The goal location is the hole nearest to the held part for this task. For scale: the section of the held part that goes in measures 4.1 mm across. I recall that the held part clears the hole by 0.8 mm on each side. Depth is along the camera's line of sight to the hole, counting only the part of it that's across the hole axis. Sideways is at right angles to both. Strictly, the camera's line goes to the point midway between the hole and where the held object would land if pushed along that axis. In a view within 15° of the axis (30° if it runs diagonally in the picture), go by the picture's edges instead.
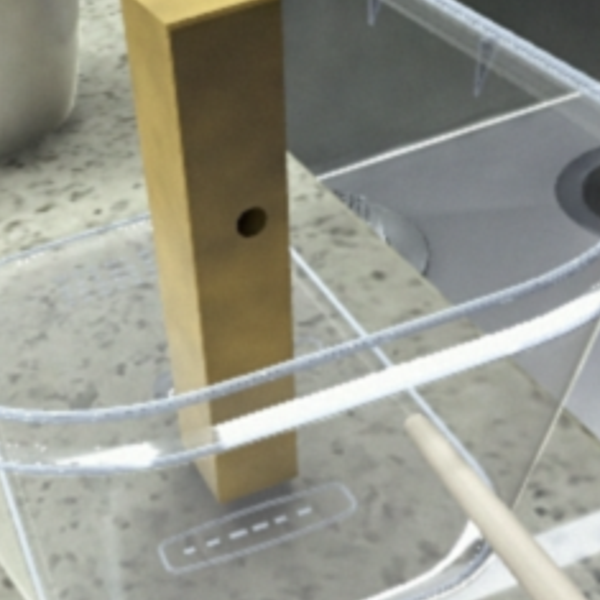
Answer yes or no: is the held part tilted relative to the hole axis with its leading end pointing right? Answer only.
Yes
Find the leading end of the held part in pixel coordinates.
(411, 419)
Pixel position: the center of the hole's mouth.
(251, 222)
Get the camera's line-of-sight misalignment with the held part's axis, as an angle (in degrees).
55°
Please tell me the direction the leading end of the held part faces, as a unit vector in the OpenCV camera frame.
[-0.30, -0.64, 0.71]
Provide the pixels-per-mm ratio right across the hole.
6.0
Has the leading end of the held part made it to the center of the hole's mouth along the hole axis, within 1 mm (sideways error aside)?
No
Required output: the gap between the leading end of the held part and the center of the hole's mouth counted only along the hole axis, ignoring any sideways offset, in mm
54.5 mm
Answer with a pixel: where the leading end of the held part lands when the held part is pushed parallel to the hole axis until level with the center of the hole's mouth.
(237, 227)
